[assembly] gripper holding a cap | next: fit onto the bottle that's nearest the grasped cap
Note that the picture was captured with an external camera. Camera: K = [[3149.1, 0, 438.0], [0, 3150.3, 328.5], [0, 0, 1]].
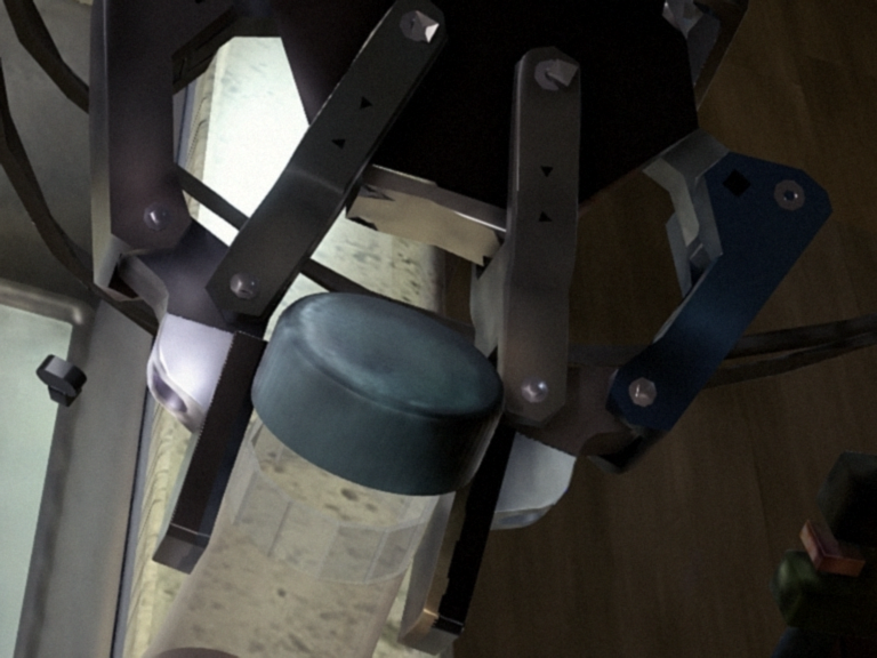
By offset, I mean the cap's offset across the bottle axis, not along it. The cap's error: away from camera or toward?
Toward the camera.
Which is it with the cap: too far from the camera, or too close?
Too close to the camera, 3.3 mm.
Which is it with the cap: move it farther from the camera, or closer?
Move it farther from the camera, 3.3 mm.
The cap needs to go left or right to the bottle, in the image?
Left
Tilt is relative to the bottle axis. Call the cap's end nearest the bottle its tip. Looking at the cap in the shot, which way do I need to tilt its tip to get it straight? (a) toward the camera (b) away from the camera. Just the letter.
b
